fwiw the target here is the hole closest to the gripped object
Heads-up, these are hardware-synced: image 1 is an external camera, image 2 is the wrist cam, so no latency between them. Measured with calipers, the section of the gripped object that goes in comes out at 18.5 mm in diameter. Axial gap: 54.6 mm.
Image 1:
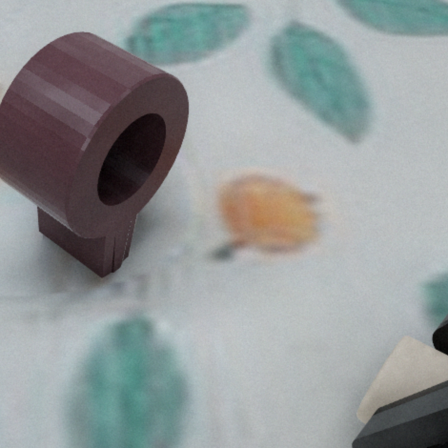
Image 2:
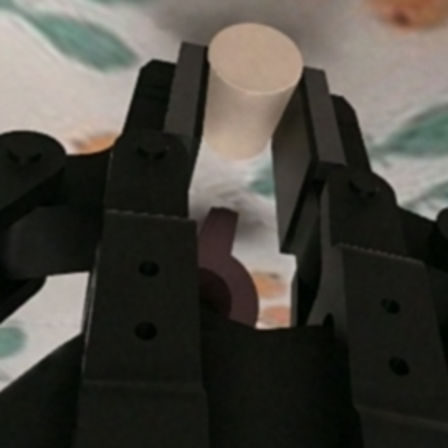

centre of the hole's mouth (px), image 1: [133, 160]
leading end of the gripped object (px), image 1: [380, 375]
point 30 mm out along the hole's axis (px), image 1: [268, 244]
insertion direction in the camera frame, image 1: [-0.75, -0.48, 0.45]
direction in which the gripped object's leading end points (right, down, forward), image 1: [-0.75, -0.45, 0.49]
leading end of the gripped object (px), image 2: [235, 132]
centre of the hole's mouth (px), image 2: [195, 300]
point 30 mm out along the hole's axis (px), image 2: [211, 240]
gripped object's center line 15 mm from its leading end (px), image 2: [246, 92]
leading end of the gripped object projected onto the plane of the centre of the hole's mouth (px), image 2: [204, 255]
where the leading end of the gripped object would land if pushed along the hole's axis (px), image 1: [130, 209]
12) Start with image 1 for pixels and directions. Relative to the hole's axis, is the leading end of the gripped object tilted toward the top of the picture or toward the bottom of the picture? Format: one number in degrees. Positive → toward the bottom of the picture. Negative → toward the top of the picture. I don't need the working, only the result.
1
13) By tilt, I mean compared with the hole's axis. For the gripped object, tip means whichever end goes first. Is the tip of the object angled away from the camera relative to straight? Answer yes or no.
yes
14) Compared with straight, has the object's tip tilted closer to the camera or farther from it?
Farther from the camera.
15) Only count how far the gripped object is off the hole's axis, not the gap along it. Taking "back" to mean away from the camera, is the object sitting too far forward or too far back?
too far back
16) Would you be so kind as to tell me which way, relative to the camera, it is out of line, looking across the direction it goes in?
Away from the camera
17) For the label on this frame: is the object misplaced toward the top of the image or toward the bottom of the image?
Bottom
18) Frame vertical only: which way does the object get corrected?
Toward the top
